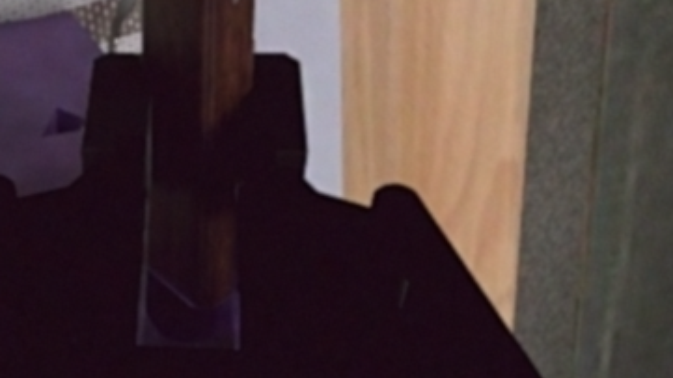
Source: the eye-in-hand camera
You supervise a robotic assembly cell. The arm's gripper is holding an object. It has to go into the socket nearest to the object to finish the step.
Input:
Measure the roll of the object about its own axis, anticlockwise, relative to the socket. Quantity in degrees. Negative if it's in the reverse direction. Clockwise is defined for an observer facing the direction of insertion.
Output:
19
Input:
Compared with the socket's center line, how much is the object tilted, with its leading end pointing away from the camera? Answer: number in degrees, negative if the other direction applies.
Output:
11
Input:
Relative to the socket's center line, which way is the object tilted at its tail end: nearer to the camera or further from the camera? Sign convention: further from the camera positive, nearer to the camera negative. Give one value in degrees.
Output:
-11
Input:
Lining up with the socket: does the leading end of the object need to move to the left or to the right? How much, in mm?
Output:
0.3 mm left
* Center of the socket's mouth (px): (189, 299)
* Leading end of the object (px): (191, 282)
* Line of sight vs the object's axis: 44°
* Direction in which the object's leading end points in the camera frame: [0.02, 0.80, 0.60]
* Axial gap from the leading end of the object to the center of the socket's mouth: 3.4 mm
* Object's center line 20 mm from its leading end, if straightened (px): (195, 168)
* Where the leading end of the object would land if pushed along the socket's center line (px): (191, 300)
